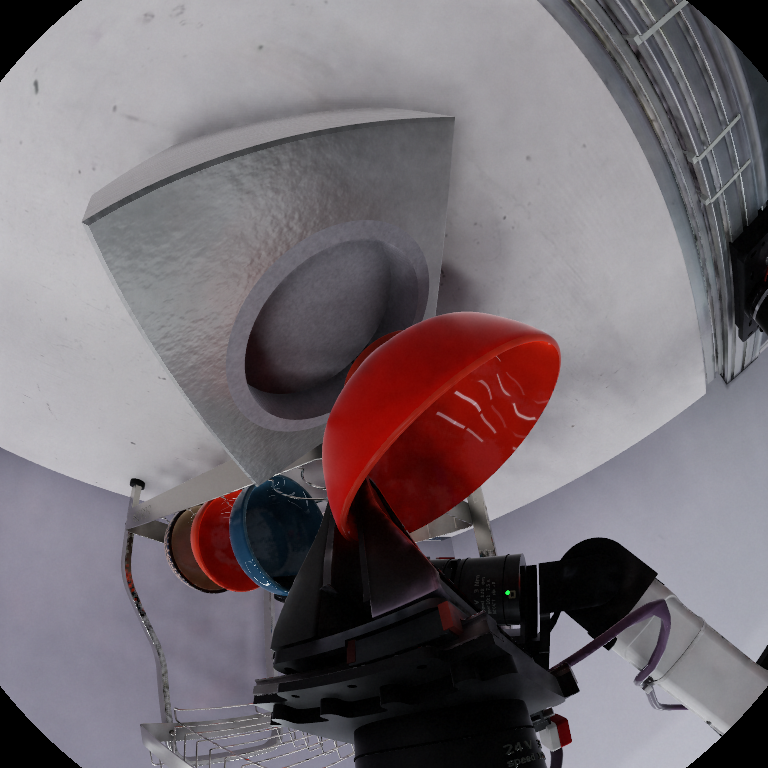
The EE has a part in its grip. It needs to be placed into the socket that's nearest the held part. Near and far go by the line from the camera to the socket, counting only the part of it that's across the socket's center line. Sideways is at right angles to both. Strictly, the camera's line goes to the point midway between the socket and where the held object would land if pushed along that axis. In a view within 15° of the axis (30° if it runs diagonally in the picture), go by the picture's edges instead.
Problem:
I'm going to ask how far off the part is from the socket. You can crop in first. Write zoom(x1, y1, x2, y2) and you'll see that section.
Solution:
zoom(180, 100, 630, 550)
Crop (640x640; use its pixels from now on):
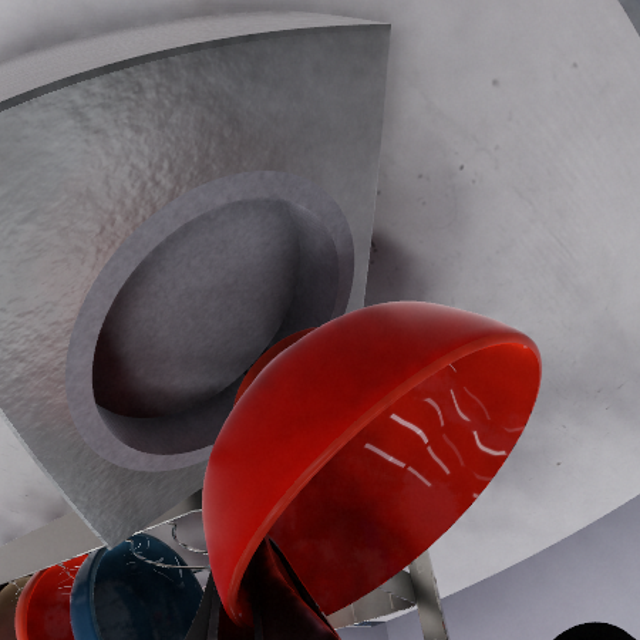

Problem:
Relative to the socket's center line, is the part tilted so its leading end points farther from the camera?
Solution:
yes

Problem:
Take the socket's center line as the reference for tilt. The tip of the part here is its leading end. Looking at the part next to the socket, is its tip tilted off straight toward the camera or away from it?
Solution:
Its tip is tilted off away from the camera.

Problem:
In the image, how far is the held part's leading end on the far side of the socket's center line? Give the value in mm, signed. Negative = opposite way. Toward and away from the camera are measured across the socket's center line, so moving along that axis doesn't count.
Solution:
33.7

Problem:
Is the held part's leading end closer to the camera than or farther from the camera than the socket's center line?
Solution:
farther
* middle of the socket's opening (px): (231, 340)
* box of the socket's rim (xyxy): [92, 197, 338, 454]
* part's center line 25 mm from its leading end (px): (340, 435)
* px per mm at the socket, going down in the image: 3.5
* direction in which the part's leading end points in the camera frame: [-0.54, -0.60, 0.59]
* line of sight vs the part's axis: 53°
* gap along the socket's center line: 7.7 mm
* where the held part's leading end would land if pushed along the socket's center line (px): (281, 375)
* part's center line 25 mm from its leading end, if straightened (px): (347, 434)
